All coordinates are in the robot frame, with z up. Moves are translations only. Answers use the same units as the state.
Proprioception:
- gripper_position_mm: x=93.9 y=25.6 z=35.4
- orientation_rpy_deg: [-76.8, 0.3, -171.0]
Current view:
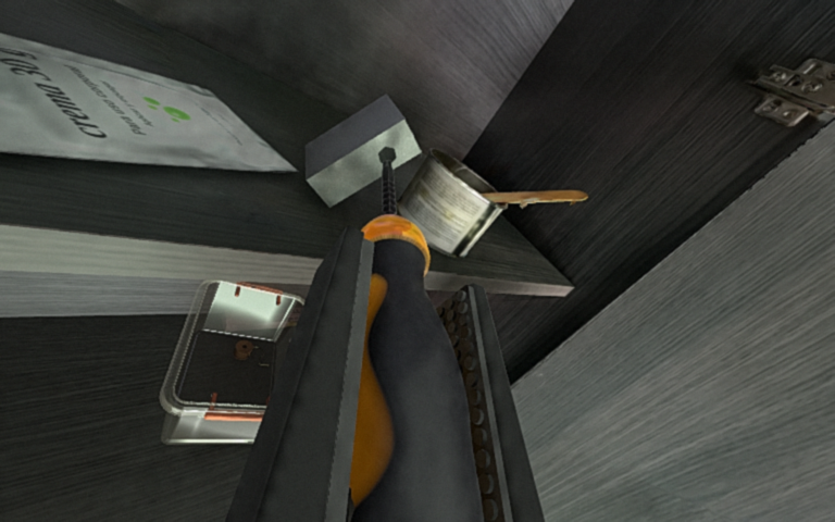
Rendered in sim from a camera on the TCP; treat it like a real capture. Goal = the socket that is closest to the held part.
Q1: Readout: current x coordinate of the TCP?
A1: 93.9 mm
